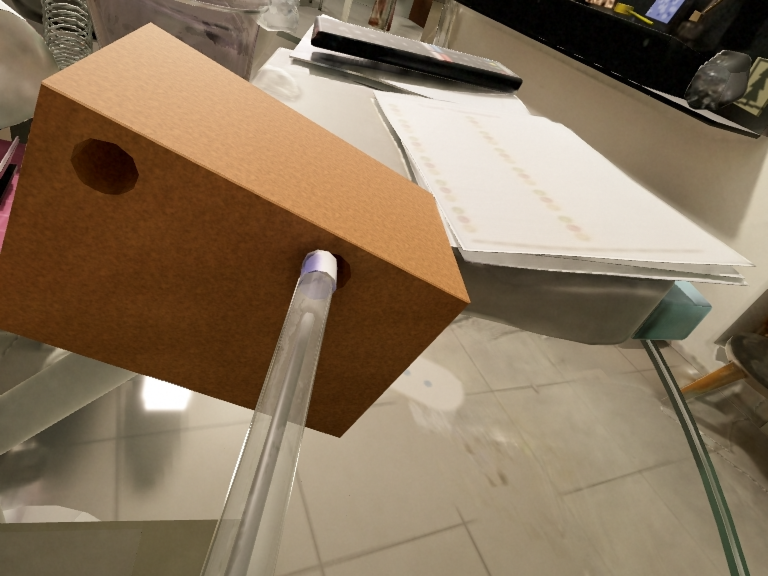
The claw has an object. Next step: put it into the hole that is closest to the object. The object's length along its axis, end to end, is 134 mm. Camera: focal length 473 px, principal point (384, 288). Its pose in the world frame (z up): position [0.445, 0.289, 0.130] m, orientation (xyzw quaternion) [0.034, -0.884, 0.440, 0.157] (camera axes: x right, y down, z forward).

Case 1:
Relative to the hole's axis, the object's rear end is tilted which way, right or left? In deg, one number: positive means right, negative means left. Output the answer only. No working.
-6
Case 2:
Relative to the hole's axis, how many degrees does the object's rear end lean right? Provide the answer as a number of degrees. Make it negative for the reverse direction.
-6
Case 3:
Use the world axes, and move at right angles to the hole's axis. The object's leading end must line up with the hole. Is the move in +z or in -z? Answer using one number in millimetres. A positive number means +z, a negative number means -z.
-4
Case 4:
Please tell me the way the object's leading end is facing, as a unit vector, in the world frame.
[-0.12, -0.99, -0.06]
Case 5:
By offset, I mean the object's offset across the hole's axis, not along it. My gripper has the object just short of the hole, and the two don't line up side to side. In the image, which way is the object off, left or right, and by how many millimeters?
Left, 1 mm
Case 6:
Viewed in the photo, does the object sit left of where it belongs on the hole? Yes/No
Yes
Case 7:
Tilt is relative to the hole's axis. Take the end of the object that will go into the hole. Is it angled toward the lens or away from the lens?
Away from the lens
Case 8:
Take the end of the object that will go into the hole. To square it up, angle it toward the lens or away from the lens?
Toward the lens
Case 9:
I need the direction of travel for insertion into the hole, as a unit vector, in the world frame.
[0.00, -1.00, 0.00]
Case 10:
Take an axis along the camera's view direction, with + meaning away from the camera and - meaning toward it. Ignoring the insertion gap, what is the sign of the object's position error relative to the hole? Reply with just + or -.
-
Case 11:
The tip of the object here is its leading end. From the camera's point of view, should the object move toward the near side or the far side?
Toward the far side.
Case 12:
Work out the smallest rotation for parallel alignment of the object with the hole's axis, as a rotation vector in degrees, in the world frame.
[-3, 0, 7]
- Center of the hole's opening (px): (325, 272)
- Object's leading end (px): (320, 264)
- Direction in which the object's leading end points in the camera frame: [0.02, -0.54, 0.84]
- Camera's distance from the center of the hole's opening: 11.5 cm
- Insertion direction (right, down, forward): [-0.08, -0.61, 0.79]
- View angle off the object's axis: 31°
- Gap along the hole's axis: 3 mm
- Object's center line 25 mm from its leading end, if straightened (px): (316, 339)
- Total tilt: 8°
